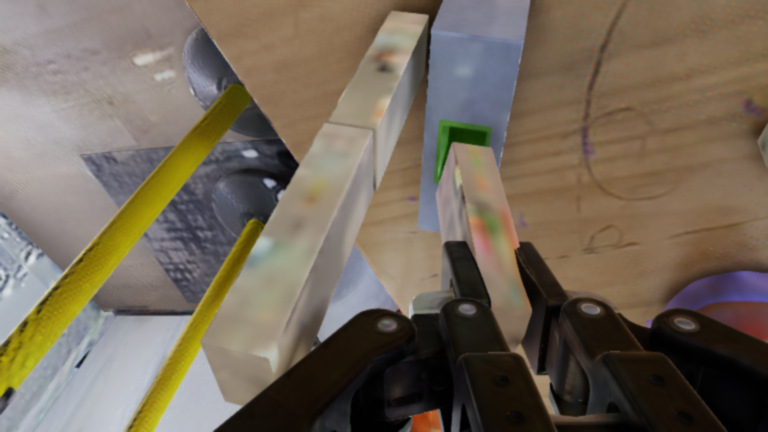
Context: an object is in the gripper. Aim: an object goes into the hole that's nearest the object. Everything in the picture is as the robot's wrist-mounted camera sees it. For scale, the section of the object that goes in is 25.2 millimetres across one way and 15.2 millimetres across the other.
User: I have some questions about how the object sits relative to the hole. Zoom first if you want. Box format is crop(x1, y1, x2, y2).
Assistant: crop(350, 80, 550, 280)
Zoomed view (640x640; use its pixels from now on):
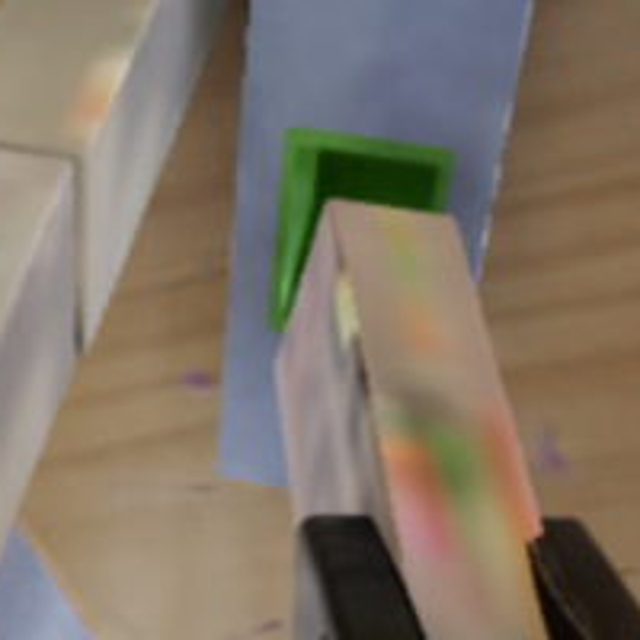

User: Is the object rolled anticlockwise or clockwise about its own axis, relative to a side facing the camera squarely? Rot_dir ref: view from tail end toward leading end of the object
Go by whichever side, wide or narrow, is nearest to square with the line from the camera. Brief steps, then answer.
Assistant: Across its leading end, its midline runs from (298, 283) to (423, 301)
Square to the camera, that would run from (297, 305) to (426, 280)
So it's rolled about 24° clockwise
So: Clockwise

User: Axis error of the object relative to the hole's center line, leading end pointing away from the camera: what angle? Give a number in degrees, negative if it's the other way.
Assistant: 5

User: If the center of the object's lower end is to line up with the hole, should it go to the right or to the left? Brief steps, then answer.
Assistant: Leading end at (361, 292), hole at (355, 245)
Gap along the axis ≈ 7.1 mm
Pushed straight in, it lands at (370, 255)
Its miss has a component of 16.6 px to the right
Scale that way ≈ 8.49 px/mm
Offset = 16.6 / 8.49 = 2.0 mm
So: Left

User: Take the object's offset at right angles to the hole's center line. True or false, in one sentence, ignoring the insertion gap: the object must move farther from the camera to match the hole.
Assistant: False, it must not move farther from the camera.

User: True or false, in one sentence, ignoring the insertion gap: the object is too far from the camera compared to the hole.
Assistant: True, it is too far from the camera.

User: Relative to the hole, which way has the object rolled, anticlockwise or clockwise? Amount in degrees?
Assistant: 10° clockwise

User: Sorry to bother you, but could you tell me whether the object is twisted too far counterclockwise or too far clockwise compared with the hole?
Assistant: Clockwise

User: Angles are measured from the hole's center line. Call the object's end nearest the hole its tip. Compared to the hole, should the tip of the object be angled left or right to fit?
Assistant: Right.

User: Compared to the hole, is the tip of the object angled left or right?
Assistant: Left.

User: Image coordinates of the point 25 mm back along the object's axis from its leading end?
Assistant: (387, 435)

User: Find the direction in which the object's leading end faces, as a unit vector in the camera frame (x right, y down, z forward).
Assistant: [0.00, -0.66, 0.75]

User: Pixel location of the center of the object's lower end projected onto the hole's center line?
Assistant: (346, 282)
